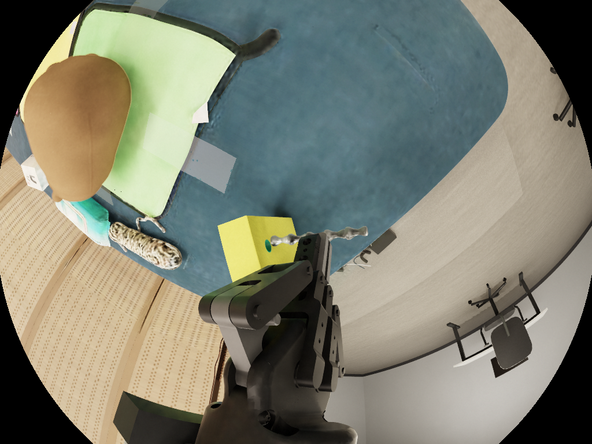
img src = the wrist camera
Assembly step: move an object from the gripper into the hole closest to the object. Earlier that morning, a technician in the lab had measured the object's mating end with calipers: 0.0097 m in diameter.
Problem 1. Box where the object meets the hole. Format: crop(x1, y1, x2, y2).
crop(220, 190, 320, 290)
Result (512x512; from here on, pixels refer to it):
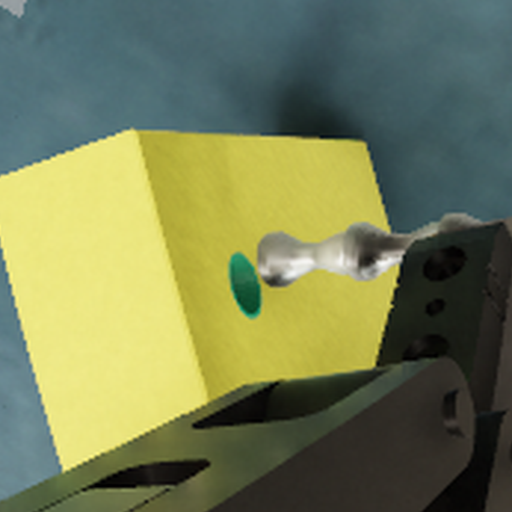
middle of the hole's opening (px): (245, 285)
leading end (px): (271, 260)
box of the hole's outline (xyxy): [230, 256, 260, 314]
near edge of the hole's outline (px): (233, 289)
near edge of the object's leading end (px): (254, 263)
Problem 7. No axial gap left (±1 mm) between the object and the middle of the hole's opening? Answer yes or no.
no
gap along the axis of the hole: 7.4 mm
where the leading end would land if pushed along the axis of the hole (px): (234, 270)
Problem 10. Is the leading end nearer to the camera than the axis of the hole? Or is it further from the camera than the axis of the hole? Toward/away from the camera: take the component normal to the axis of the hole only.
nearer
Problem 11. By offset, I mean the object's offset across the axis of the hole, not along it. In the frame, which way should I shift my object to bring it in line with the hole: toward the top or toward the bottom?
bottom
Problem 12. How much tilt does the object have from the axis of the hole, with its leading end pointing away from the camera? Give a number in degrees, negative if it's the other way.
12
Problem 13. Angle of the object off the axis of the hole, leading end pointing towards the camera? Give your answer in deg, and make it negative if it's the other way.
-12
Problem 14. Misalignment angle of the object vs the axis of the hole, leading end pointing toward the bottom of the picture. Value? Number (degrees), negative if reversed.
-8
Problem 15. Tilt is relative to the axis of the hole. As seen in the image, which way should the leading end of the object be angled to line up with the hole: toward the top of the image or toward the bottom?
bottom
